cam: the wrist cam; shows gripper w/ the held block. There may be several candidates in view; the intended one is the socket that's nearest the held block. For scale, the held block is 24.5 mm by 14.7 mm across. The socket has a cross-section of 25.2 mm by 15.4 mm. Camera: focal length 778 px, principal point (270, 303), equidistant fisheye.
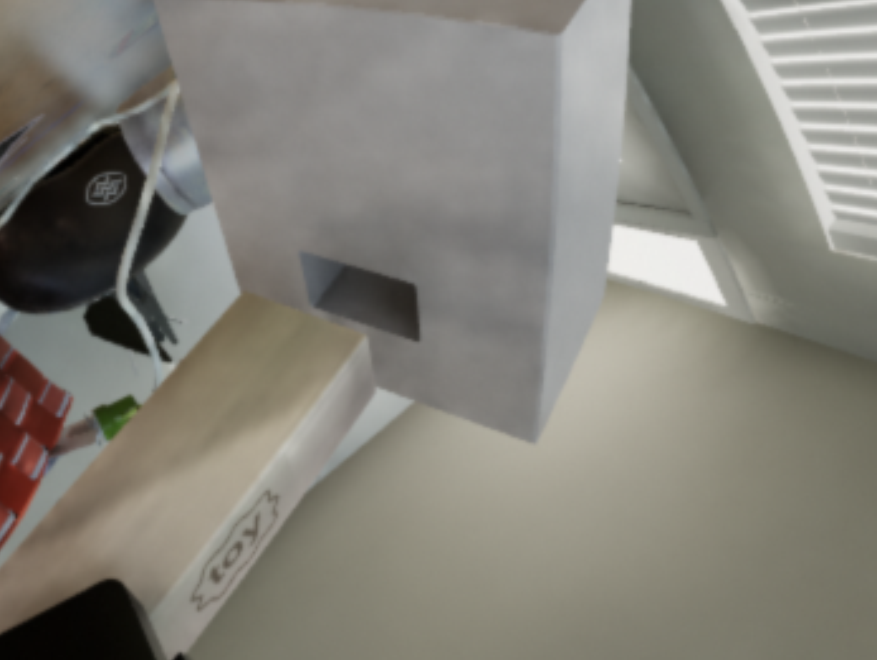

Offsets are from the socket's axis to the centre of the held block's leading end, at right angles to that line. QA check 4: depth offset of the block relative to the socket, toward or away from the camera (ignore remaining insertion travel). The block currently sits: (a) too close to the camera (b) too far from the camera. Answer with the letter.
a
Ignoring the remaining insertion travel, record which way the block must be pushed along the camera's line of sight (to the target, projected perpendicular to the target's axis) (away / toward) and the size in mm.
Away, 9 mm
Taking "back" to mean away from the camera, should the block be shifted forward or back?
back
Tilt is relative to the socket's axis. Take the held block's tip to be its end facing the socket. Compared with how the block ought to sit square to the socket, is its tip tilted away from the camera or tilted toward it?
Toward it
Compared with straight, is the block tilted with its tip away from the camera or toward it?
It's tilted with its tip toward the camera.
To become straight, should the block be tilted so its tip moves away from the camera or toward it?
It should be tilted so its tip moves away from the camera.
